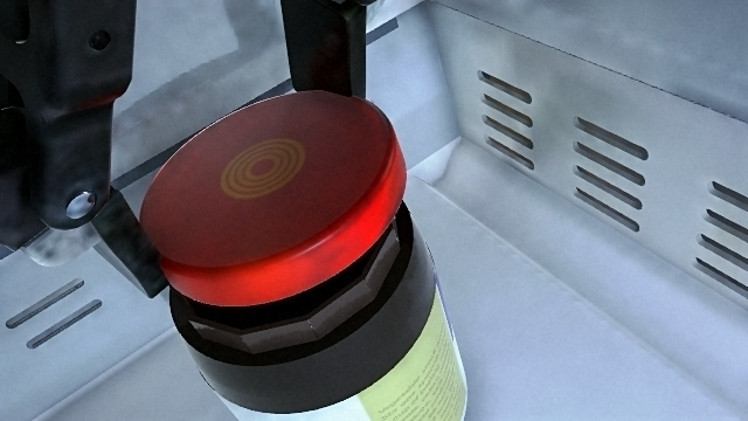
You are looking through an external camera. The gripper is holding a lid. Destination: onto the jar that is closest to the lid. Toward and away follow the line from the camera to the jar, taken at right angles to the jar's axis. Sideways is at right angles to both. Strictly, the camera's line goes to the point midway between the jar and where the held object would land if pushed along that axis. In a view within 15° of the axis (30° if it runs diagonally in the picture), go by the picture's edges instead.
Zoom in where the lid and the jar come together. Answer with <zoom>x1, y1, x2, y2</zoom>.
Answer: <zoom>90, 21, 490, 421</zoom>
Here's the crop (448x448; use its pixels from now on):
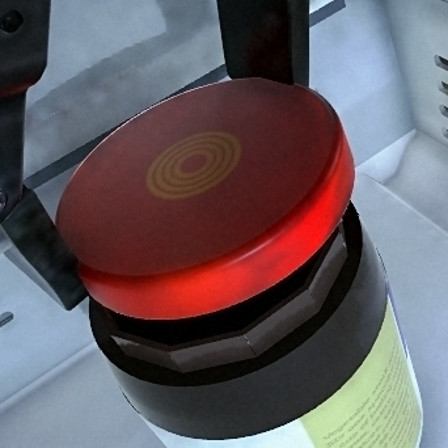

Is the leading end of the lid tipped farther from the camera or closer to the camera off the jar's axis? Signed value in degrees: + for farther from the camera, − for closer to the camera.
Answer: -1.4

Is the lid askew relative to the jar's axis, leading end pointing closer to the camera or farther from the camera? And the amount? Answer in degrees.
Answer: 1.4° closer

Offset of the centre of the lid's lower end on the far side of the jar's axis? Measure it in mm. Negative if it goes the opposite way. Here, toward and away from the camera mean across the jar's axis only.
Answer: +5.1

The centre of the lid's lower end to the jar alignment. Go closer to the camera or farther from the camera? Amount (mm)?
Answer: 5.1 mm closer

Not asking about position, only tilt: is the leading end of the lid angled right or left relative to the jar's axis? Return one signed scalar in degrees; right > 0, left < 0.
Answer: +1.1

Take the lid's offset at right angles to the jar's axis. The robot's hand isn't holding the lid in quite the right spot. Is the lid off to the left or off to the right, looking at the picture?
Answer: It's off to the right.

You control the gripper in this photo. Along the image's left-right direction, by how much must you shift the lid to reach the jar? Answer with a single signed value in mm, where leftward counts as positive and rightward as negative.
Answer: +3.9 mm
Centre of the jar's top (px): [211, 237]
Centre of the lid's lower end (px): [213, 201]
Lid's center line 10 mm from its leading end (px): [195, 167]
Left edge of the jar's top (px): [87, 298]
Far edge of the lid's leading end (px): [177, 134]
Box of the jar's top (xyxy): [88, 151, 337, 349]
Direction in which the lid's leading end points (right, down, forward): [0.27, 0.70, 0.66]
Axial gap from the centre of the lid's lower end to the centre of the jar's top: 4.5 mm
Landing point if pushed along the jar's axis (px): [220, 215]
